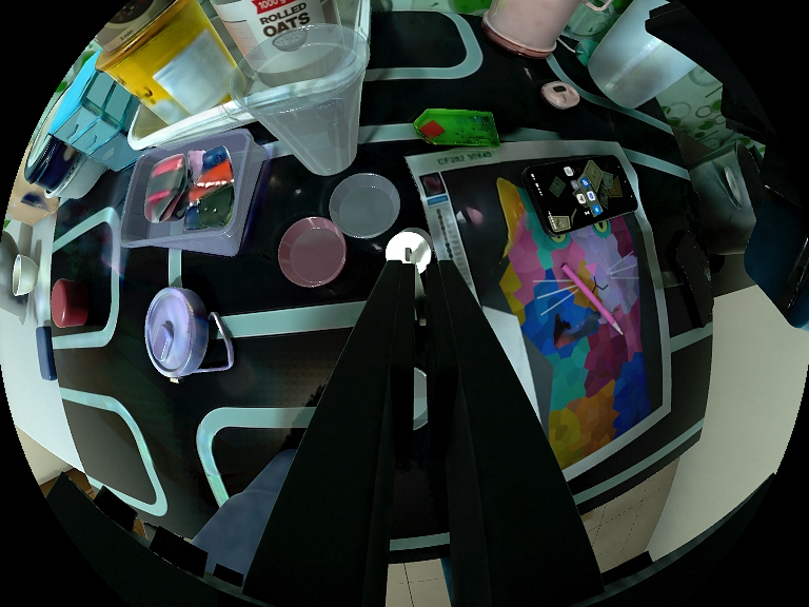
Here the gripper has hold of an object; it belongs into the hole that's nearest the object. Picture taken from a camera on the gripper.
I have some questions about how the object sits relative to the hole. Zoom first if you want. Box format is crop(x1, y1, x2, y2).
crop(360, 220, 470, 330)
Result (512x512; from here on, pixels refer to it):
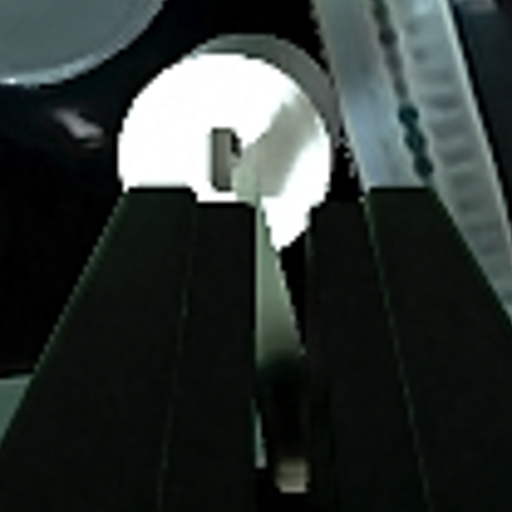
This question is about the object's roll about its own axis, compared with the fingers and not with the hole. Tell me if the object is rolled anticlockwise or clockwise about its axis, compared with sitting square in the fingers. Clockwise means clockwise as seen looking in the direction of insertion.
anticlockwise
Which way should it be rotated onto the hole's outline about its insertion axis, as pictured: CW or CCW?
CW
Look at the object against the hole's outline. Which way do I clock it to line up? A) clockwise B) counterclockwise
A
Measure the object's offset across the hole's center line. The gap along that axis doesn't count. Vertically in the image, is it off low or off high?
Low
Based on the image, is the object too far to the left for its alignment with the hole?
No
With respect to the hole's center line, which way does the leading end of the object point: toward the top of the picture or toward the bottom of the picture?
down
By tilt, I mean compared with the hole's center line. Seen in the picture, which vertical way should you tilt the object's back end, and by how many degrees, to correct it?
Down, 5°
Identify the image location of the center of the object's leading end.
[246, 194]
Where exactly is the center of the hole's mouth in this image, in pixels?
[223, 160]
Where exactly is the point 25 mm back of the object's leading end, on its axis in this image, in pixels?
[251, 218]
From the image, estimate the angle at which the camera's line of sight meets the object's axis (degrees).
6
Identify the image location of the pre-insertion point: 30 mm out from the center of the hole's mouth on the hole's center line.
[193, 204]
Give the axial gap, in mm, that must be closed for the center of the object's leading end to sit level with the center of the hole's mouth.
Unclear from nearly end-on: about 0 to 13 mm. A side view would help.
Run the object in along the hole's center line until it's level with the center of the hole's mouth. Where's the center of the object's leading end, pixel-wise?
[252, 184]
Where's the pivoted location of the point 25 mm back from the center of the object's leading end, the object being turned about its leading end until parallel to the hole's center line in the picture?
[224, 237]
